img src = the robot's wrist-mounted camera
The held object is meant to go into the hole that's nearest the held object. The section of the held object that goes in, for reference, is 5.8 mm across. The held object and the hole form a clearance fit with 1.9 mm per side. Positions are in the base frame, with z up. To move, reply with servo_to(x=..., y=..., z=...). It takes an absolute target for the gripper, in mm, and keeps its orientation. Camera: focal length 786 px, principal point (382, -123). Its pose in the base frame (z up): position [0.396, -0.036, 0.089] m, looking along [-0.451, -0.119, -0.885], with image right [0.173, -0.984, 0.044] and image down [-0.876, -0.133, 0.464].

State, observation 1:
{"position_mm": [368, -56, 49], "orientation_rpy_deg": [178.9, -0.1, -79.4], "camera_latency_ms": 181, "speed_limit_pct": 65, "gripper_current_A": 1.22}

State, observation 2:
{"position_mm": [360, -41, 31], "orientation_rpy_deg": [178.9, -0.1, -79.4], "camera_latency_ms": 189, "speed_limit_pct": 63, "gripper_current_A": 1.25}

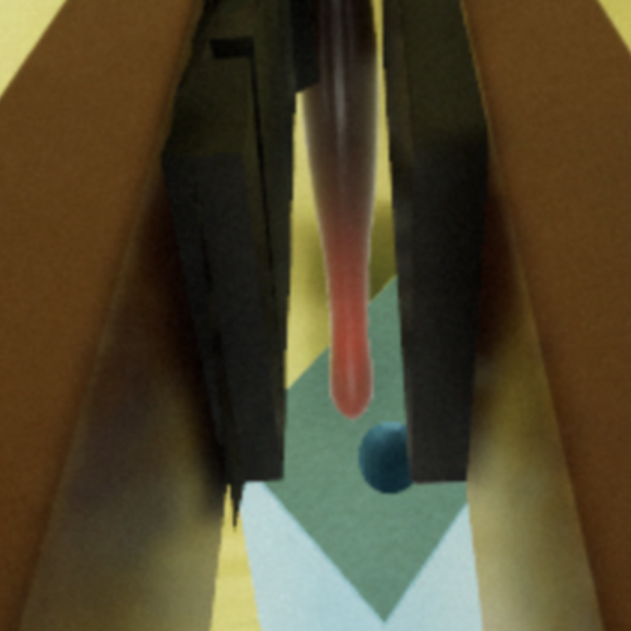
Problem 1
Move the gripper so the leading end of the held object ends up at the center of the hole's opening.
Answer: servo_to(x=343, y=-49, z=27)
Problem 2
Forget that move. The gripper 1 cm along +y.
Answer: servo_to(x=360, y=-31, z=31)
